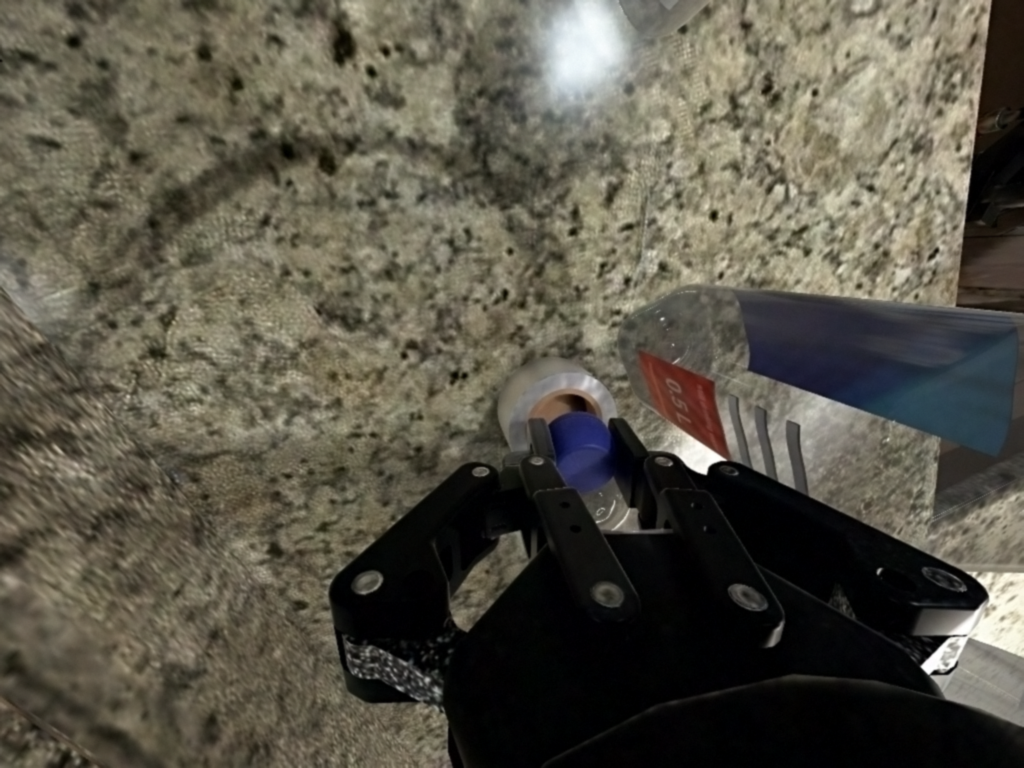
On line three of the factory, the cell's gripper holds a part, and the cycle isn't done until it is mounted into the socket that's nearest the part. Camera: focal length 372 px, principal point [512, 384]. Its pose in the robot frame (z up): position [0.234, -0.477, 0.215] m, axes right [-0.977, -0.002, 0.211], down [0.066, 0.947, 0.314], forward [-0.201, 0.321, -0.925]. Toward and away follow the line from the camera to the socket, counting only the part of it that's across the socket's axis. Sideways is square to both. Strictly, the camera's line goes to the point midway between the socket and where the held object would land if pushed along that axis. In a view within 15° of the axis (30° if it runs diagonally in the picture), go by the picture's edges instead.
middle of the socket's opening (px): [564, 427]
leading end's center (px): [574, 437]
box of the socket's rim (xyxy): [530, 393, 597, 458]
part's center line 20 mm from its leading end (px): [583, 467]
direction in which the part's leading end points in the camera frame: [-0.04, -0.50, 0.87]
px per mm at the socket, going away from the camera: 1.7
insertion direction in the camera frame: [-0.21, -0.31, 0.93]
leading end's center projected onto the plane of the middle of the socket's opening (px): [563, 423]
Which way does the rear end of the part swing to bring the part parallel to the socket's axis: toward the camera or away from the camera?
toward
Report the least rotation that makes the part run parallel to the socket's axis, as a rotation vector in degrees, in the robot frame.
[11, -10, 0]
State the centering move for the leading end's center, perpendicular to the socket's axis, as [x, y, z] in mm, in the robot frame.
[-0.7, 1.9, 0.0]
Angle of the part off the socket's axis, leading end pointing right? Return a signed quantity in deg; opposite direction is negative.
15
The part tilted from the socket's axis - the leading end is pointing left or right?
right
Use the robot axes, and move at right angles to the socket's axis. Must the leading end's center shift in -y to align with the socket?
no
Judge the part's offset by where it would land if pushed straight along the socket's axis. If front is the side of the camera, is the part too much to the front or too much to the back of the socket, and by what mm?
Too much to the front, 1.9 mm.
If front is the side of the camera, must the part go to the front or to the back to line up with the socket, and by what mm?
To the back, 1.9 mm.
